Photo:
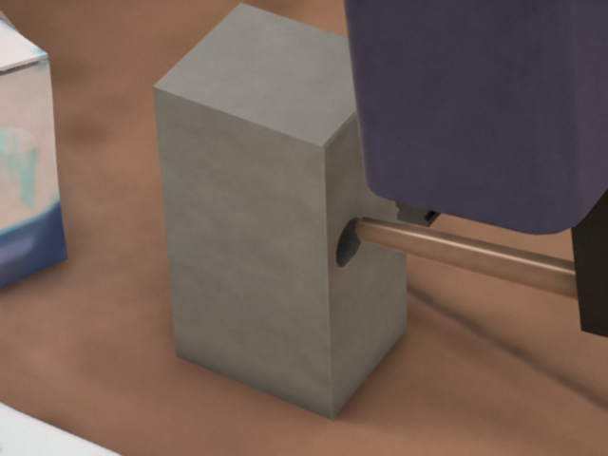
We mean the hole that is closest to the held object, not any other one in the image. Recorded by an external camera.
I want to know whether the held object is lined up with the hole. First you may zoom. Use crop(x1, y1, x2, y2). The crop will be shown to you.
crop(280, 150, 460, 330)
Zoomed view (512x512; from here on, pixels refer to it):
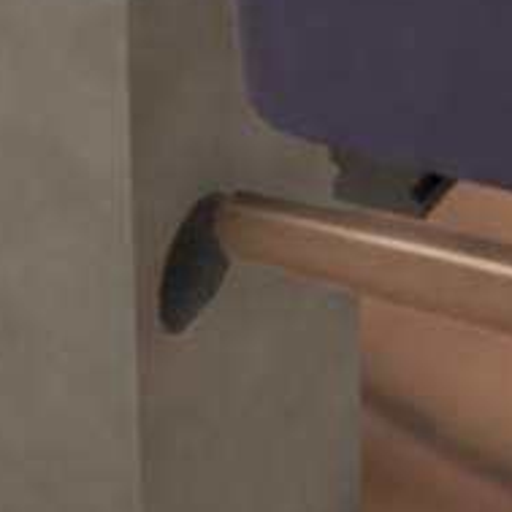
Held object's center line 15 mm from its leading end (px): (375, 258)
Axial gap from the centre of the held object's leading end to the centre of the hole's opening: 2.2 mm
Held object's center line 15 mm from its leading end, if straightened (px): (375, 276)
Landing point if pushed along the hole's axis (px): (198, 211)
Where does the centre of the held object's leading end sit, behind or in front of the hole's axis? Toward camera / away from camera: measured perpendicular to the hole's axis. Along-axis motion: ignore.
In front
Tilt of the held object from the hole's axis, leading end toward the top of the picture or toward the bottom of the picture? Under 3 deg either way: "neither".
Down
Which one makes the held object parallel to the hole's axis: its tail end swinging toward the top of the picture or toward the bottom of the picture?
Down
